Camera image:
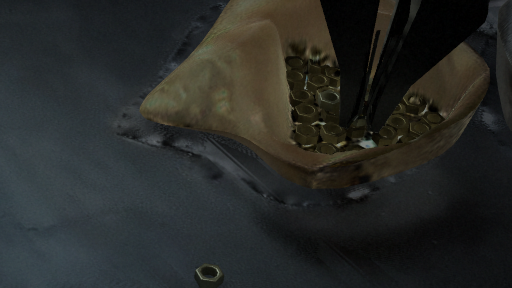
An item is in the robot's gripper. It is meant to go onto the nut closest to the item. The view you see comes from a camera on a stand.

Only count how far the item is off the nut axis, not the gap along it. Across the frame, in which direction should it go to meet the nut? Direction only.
left
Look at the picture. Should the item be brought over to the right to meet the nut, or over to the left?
left
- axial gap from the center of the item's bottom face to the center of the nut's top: 5.5 mm
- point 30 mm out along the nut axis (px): (369, 53)
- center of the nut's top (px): (354, 123)
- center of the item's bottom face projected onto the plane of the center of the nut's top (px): (355, 130)
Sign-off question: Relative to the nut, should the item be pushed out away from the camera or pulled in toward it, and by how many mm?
Out away from the camera, 4.3 mm
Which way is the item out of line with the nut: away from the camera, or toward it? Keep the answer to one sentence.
It is out of line toward the camera.
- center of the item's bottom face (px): (357, 118)
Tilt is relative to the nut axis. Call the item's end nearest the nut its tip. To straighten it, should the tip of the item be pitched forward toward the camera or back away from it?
The tip should be pitched forward toward the camera.
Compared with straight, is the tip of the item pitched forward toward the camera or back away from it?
The tip is pitched back away from the camera.
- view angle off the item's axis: 47°
